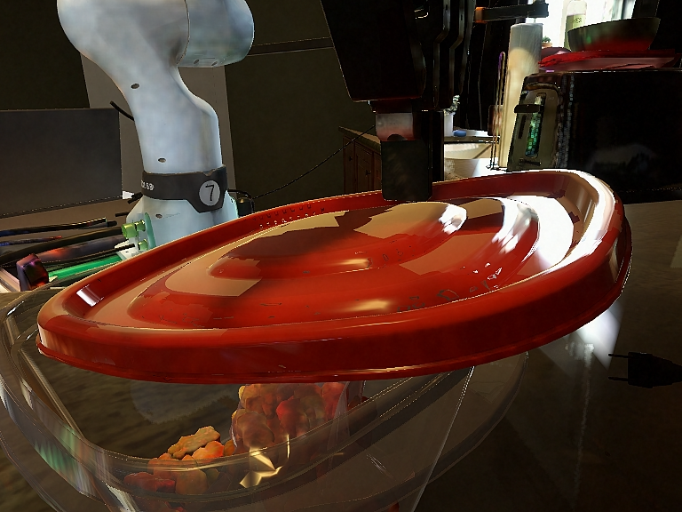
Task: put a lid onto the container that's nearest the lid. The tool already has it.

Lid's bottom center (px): (341, 250)
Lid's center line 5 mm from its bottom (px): (338, 235)
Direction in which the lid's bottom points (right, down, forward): [0.19, 0.95, 0.24]
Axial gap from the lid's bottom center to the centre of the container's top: 15.5 mm
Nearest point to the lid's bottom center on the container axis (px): (252, 248)
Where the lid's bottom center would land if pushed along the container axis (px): (343, 293)

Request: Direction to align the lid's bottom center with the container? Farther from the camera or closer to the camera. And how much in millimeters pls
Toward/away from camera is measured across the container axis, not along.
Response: Farther, 7.6 mm

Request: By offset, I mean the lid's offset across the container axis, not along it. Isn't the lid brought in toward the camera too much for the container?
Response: Yes

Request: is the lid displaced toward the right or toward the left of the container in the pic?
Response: toward the right

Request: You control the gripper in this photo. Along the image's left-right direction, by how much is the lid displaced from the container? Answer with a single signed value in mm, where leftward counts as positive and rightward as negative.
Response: -30.3 mm

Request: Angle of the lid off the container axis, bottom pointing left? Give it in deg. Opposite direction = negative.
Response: -9

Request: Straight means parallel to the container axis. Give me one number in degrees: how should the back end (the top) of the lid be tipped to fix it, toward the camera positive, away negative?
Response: +5°

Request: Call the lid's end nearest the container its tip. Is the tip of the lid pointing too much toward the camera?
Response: Yes
